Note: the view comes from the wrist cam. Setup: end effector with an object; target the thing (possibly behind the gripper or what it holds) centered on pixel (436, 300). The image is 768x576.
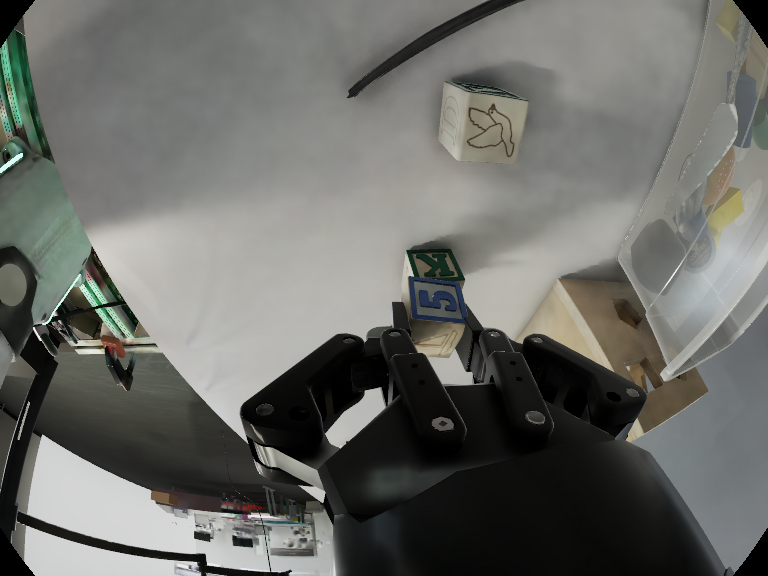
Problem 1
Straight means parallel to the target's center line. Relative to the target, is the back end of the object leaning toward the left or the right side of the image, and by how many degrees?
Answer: Toward the left side, 7.4 degrees
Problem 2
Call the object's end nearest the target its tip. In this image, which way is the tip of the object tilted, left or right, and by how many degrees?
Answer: Right, 7.4 degrees
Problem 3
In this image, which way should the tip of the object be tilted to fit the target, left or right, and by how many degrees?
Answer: Left, 7.4 degrees
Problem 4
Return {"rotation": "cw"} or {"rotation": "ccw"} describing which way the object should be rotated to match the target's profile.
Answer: {"rotation": "ccw"}
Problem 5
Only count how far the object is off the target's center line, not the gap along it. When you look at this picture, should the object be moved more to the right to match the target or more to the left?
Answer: right
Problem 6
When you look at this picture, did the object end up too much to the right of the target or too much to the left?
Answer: left
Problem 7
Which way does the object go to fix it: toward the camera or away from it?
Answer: Away from the camera, 7.4 mm.
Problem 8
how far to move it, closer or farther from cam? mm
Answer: farther, 7.4 mm
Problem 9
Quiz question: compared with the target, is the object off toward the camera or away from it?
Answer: Toward it
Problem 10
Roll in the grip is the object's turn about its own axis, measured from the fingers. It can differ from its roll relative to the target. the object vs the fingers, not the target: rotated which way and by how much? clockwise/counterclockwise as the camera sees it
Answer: clockwise, 8.2°
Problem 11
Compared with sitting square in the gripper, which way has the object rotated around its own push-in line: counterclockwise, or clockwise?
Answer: It has rotated clockwise, by 8.2 degrees.
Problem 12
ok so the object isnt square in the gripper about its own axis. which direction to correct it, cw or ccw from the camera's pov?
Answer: ccw
